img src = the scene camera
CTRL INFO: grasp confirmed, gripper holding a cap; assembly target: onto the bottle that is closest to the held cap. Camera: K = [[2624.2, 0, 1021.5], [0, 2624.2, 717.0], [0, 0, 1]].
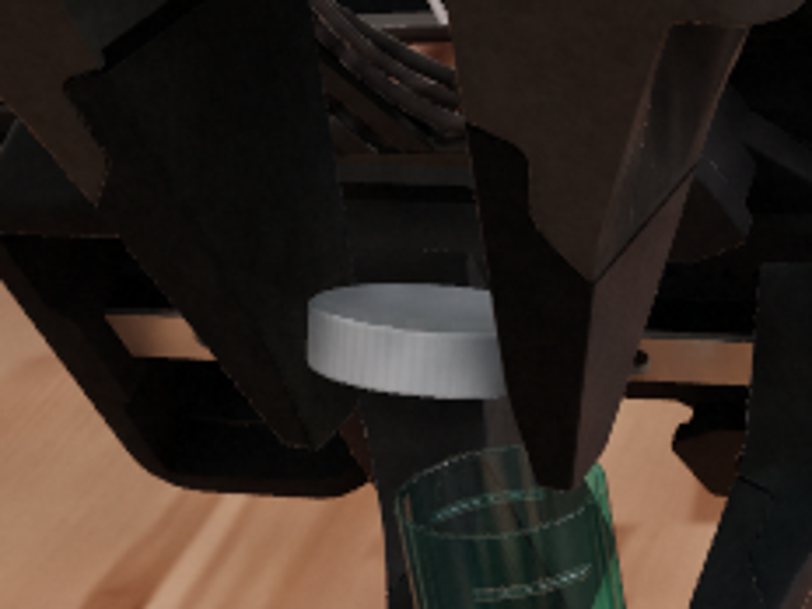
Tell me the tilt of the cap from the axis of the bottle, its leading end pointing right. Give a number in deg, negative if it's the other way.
-11.6
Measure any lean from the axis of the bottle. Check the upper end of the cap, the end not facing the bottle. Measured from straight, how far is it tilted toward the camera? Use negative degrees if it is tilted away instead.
-9.9°
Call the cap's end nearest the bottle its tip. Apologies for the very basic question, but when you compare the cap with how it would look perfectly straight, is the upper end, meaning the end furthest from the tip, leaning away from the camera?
Yes
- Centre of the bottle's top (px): (499, 488)
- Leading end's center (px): (436, 369)
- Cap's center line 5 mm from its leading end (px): (438, 322)
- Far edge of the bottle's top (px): (491, 445)
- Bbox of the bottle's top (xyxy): [392, 443, 606, 536]
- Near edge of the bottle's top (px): (508, 534)
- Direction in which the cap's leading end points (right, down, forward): [-0.11, 0.94, 0.32]
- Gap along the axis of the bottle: 14.1 mm
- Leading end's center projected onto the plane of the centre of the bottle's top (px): (458, 490)
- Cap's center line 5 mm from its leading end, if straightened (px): (429, 325)
